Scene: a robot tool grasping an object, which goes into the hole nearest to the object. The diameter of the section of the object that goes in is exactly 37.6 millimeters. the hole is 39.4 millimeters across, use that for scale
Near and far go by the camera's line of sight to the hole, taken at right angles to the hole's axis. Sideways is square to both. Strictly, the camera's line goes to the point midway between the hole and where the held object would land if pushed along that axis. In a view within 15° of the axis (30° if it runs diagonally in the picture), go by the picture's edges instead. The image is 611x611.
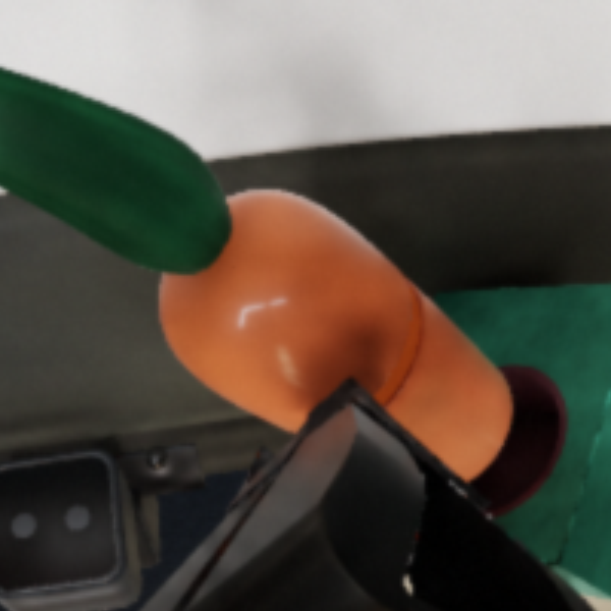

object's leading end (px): (448, 422)
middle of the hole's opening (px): (490, 440)
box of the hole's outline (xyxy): [427, 371, 559, 512]
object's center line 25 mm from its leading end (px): (383, 378)
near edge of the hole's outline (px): (540, 476)
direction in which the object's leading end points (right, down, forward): [0.56, 0.42, 0.71]
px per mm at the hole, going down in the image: 4.0
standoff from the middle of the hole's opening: 17.8 mm
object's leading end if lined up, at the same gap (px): (449, 409)
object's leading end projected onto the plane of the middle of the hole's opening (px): (490, 453)
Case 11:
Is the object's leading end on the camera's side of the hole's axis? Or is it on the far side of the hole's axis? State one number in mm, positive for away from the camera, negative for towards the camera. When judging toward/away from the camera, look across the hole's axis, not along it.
-2.4
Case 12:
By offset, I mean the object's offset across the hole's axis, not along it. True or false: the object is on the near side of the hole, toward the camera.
True
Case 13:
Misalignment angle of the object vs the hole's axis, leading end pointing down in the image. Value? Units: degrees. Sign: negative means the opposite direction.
-1
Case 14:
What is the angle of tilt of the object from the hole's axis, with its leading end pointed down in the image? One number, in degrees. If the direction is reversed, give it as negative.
-1
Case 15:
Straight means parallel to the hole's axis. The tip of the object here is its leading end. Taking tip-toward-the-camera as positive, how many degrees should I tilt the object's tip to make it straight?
5 degrees
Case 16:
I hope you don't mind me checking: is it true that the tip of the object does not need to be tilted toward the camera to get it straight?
No
